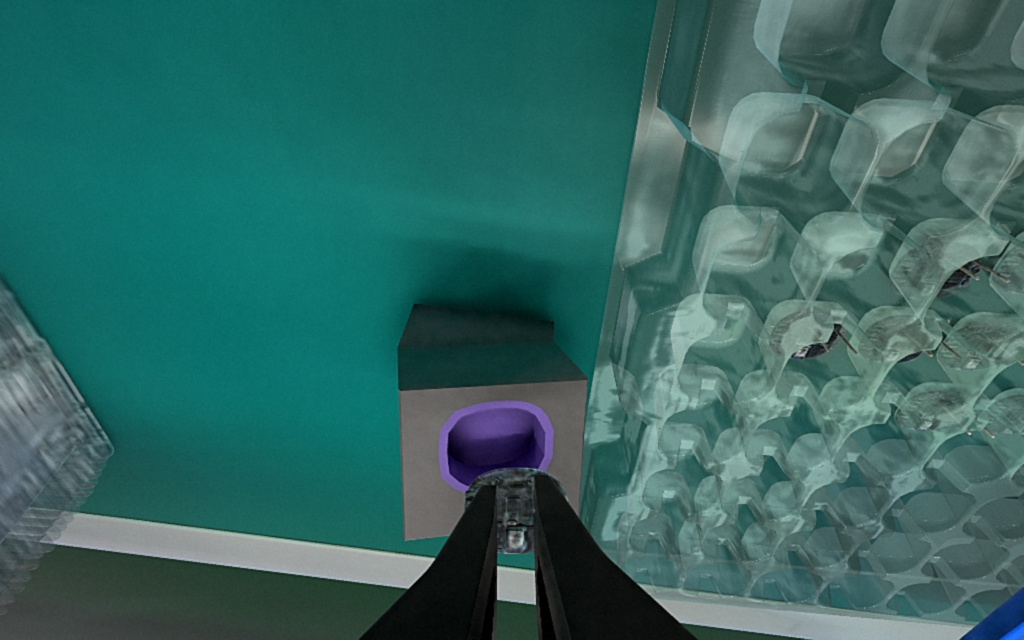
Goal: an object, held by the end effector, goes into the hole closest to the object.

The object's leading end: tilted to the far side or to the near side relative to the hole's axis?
Far side
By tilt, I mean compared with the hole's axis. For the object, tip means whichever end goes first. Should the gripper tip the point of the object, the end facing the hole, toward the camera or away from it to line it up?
Toward the camera
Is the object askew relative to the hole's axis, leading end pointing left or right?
Right
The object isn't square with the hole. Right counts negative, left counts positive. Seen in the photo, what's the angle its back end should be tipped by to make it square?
-9°
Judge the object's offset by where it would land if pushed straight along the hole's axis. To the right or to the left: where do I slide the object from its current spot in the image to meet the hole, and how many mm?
To the right, 0.8 mm
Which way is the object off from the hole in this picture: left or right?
left
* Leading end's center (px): (515, 510)
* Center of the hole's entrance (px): (496, 448)
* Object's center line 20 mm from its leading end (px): (516, 559)
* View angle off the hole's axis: 31°
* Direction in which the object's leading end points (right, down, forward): [0.00, -0.13, 0.99]
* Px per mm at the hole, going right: 3.5
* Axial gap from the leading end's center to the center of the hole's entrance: 29.3 mm
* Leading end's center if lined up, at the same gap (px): (519, 510)
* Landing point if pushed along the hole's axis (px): (493, 448)
